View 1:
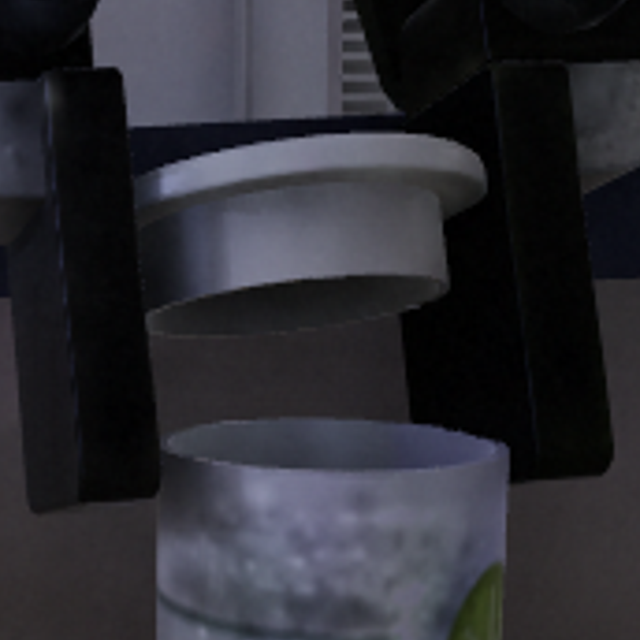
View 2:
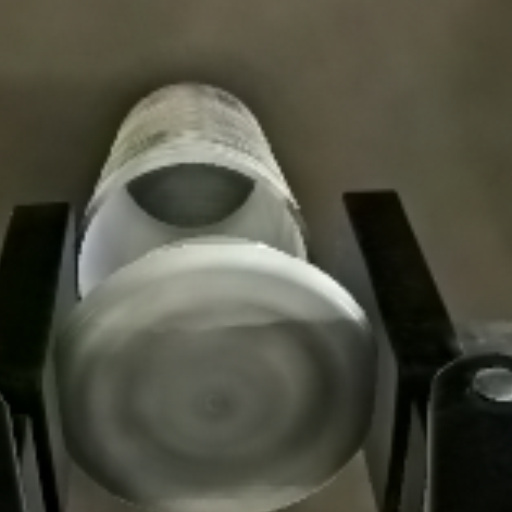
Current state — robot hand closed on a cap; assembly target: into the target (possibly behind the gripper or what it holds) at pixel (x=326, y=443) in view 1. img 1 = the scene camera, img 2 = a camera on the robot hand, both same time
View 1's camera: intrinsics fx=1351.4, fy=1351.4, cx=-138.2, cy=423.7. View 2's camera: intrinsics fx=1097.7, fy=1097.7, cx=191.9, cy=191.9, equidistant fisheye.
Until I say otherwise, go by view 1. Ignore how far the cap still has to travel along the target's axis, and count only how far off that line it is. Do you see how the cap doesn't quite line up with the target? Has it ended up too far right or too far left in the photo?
It's ended up too far left.
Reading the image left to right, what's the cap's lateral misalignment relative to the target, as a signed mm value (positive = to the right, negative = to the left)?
-3.5 mm
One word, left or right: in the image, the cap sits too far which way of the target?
left
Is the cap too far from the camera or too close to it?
Too far from the camera, by 3.3 mm.
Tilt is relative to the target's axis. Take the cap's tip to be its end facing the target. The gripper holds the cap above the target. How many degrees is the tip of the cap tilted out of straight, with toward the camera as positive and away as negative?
+13.8°
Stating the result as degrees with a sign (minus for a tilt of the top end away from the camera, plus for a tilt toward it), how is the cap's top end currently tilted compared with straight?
-13.8°
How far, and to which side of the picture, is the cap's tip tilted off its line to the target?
6.7° to the right
